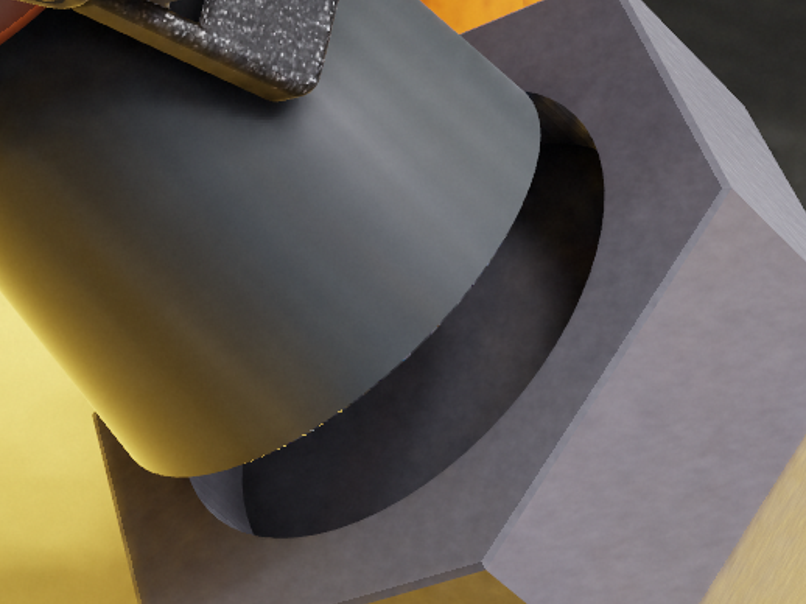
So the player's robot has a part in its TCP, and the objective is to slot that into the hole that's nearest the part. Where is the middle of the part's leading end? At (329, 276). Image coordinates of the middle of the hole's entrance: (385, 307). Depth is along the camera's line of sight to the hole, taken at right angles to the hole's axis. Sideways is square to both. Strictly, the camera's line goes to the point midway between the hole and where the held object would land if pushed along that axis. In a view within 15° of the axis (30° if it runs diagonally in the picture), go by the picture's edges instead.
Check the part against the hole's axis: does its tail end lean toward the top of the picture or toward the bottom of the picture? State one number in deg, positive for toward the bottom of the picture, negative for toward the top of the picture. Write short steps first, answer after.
Leading end at (329, 276)
50 mm back along its center line: (106, 41)
If it were straight, that would be at (99, 76)
The difference has a component of 31.2 px toward the top of the picture
At about 7.1 px/mm, that's 31.2 / 7.1 = 4.4 mm
Its tail end leans asin(4.4 / 50) = 5° that way, so its leading end points toward the bottom of the picture
Final answer: -5
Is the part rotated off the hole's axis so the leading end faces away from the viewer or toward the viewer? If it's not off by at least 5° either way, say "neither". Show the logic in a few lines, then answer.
If it were straight, the part would be seen about 58° from end-on
It's seen about 67° from end-on
Its tail end leans 67 - 58 = 9° away from the viewer, so its leading end points toward the viewer
Final answer: toward
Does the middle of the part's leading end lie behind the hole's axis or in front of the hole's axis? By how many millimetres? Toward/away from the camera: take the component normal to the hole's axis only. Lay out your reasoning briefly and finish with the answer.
Leading end at (329, 276), hole at (385, 307)
Gap along the axis ≈ 8.8 mm
Pushed straight in, it lands at (367, 309)
Its miss has a component of 12.7 px away from the viewer
Scale that way ≈ 3.6 px/mm
Offset = 12.7 / 3.6 = 3.5 mm
Final answer: behind, 3.5 mm
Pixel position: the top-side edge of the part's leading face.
(524, 85)
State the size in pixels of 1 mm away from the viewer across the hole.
3.6
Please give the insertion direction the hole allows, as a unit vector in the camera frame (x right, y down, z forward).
[0.62, 0.54, 0.57]
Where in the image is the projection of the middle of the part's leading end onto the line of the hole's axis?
(347, 274)
